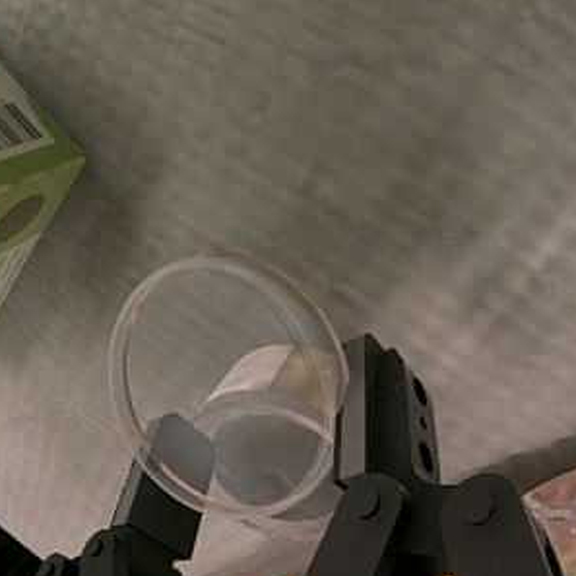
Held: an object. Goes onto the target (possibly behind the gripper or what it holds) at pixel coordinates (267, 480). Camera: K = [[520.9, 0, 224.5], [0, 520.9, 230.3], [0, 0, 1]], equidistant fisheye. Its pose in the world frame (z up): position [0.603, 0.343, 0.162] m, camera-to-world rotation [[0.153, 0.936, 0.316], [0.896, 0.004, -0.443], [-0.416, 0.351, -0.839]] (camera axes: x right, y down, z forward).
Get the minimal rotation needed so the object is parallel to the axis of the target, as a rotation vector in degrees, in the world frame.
[-7, 21, 0]
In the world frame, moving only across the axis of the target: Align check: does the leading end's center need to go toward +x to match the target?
Yes
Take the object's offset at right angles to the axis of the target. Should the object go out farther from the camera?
Yes
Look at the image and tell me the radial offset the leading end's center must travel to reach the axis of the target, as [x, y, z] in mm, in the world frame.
[43.8, 1.4, 0.0]
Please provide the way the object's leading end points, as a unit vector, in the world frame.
[0.36, 0.11, -0.92]
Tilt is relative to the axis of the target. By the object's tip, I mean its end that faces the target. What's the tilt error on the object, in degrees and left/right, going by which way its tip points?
16° right
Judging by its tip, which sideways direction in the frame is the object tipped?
Right
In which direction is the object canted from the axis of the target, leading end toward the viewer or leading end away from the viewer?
Away
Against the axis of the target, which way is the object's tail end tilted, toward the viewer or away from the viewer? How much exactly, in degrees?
16° toward
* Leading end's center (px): (223, 388)
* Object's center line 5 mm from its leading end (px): (211, 393)
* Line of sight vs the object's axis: 36°
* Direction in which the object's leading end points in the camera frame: [0.54, 0.02, 0.84]
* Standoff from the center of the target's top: 12.1 mm
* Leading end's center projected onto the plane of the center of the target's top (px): (243, 359)
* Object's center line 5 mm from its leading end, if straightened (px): (213, 400)
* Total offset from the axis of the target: 43.9 mm
